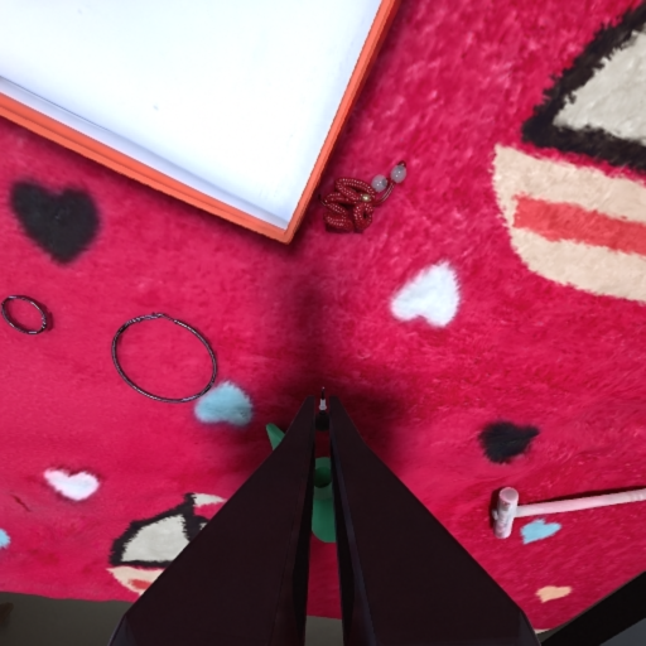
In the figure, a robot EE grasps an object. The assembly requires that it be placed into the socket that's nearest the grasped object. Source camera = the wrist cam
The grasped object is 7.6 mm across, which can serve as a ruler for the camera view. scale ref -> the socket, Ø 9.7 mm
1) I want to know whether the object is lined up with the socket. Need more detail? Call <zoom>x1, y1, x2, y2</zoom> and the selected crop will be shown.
<zoom>240, 330, 420, 510</zoom>
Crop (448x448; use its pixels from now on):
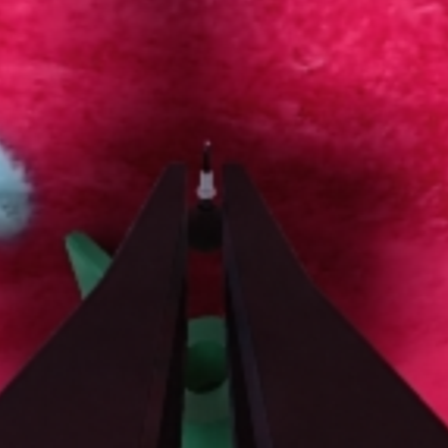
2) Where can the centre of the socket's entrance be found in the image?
(204,366)
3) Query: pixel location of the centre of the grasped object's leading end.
(204,249)
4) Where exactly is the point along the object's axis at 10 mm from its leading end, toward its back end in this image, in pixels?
(206,189)
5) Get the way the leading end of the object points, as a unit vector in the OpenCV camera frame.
[-0.02, 0.99, 0.15]
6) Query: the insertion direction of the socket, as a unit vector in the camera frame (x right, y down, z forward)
[0.15, 0.91, 0.40]
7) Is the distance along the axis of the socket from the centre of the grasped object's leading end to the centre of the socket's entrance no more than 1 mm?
no
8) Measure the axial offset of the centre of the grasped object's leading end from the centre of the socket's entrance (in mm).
25.8
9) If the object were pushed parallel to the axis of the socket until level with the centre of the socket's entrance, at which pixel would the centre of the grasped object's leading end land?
(227,359)
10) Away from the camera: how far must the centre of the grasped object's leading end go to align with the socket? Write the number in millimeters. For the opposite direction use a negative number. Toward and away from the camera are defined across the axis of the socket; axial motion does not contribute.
0.0
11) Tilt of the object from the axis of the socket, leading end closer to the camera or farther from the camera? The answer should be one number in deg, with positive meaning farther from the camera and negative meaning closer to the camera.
-13
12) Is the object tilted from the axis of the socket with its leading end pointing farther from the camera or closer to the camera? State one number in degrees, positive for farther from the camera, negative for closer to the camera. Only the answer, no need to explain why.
-13
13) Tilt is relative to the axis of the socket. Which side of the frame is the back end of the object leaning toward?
Right
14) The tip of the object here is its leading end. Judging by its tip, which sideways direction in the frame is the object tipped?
Left
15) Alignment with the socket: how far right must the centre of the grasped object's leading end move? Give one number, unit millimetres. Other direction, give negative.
-4.1
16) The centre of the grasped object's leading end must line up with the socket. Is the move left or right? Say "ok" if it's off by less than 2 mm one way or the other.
left
